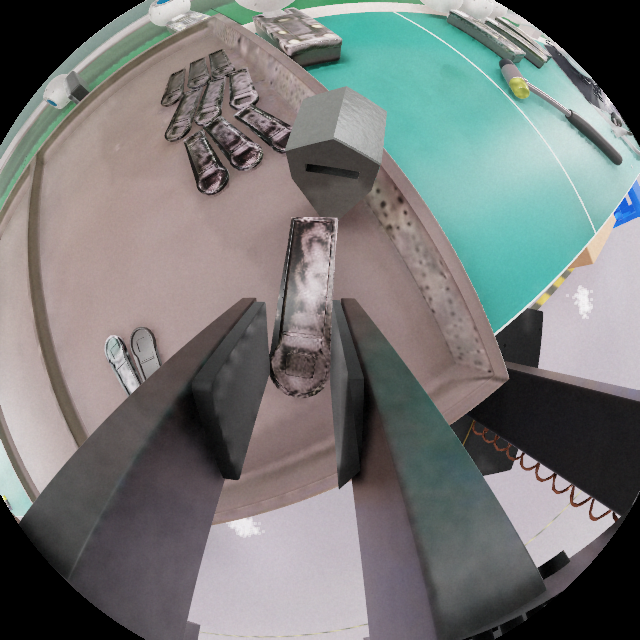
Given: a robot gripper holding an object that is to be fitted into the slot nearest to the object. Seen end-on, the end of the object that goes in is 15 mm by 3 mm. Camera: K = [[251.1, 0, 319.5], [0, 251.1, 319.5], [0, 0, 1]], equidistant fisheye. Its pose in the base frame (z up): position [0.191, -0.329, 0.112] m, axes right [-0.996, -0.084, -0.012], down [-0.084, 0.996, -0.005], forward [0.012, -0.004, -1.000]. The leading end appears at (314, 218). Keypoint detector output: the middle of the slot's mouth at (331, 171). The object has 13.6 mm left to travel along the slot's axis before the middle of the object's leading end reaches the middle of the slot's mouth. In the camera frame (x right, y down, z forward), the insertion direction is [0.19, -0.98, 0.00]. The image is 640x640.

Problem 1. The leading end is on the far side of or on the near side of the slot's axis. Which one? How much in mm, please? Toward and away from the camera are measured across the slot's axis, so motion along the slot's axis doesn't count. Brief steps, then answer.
Leading end at (314, 218), slot at (331, 171)
Gap along the axis ≈ 13.6 mm
Pushed straight in, it lands at (322, 183)
Its miss has a component of 13.5 px to the far side
Scale that way ≈ 1.61 px/mm
Offset = 13.5 / 1.61 = 8.4 mm
=> 8.4 mm to the far side
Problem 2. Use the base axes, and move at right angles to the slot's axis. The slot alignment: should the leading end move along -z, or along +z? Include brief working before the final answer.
Move right ≈ 2.0 mm, along [-0.99, 0.10, -0.10]
Move to the far side ≈ -8.3 mm, along [0.10, -0.01, -0.99]
z: 2.0 × -0.1 + -8.3 × -0.99 = 8.0 mm
=> +z
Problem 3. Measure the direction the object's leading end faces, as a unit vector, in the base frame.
[-0.01, -1.00, 0.01]
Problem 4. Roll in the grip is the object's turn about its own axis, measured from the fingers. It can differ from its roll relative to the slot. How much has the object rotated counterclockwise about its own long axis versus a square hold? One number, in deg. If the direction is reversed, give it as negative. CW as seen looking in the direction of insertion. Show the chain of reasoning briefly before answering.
Across its leading end, its midline runs from (292, 218) to (337, 219)
Square in the fingers, that would run from (291, 216) to (337, 220)
So it's rolled about 11° counterclockwise
=> +11
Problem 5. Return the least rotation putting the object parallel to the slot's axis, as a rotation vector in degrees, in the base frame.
[1, 0, -5]
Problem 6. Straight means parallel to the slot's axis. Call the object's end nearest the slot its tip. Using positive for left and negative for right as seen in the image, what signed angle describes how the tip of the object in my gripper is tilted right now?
5°
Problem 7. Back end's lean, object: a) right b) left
a
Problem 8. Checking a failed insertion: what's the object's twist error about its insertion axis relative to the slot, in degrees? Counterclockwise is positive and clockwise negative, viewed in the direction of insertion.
9°
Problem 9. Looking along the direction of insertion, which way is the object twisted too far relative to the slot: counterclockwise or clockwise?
counterclockwise
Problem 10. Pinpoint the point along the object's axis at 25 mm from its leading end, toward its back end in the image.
(306, 296)
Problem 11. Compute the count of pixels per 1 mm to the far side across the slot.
1.8
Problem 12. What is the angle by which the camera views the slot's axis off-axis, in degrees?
56
